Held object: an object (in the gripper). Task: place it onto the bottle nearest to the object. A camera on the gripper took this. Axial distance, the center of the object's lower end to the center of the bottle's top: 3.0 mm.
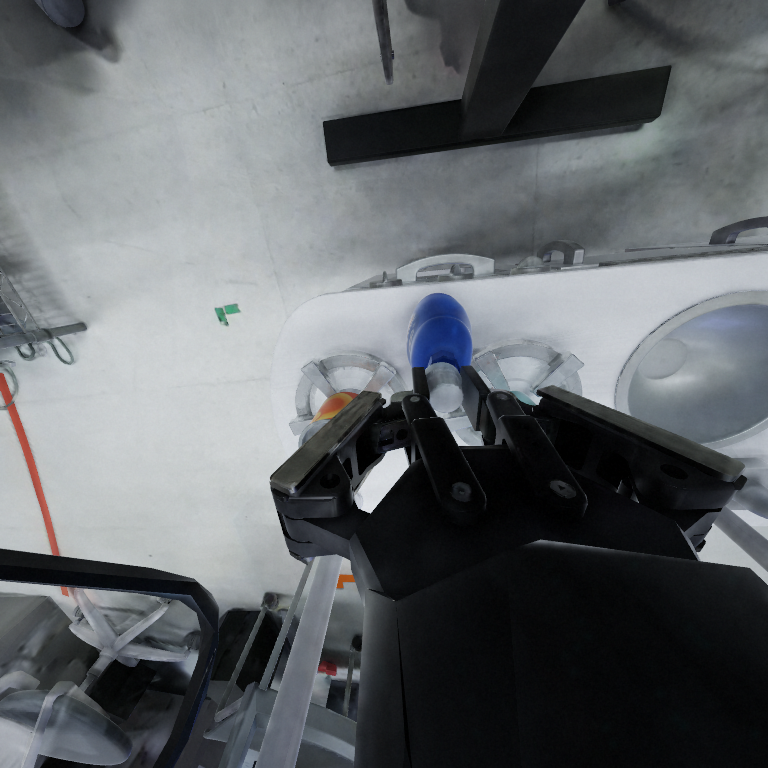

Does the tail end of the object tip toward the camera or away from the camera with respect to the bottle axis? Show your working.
Leading end at (440, 380)
20 mm back along its center line: (445, 395)
If it were straight, that would be at (442, 394)
The difference has a component of 1.9 px away from the camera
At about 1.61 px/mm, that's 1.9 / 1.61 = 1.2 mm
Its tail end leans asin(1.2 / 20) = 3° that way, so its leading end points toward the camera
=> away

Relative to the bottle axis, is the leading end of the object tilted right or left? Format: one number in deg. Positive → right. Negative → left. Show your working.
Leading end at (440, 380)
20 mm back along its center line: (445, 395)
If it were straight, that would be at (442, 394)
The difference has a component of 2.6 px right
At about 1.83 px/mm, that's 2.6 / 1.83 = 1.4 mm
Its tail end leans asin(1.4 / 20) = 4° that way, so its leading end points left
=> -4

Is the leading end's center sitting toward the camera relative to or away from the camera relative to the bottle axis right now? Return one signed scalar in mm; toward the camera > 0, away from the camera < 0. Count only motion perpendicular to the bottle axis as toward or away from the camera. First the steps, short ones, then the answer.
Leading end at (440, 380), bottle at (444, 370)
Gap along the axis ≈ 3.0 mm
Pushed straight on, it lands at (439, 378)
Its miss has a component of 7.0 px away from the camera
Scale that way ≈ 1.48 px/mm
Offset = 7.0 / 1.48 = 4.7 mm
=> -4.7

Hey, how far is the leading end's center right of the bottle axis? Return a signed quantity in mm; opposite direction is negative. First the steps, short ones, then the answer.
Leading end at (440, 380), bottle at (444, 370)
Gap along the axis ≈ 3.0 mm
Pushed straight on, it lands at (439, 378)
Its miss has a component of 5.8 px left
Scale that way ≈ 1.63 px/mm
Offset = 5.8 / 1.63 = 3.6 mm
=> -3.6

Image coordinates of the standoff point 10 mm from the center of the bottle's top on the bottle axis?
(445, 376)
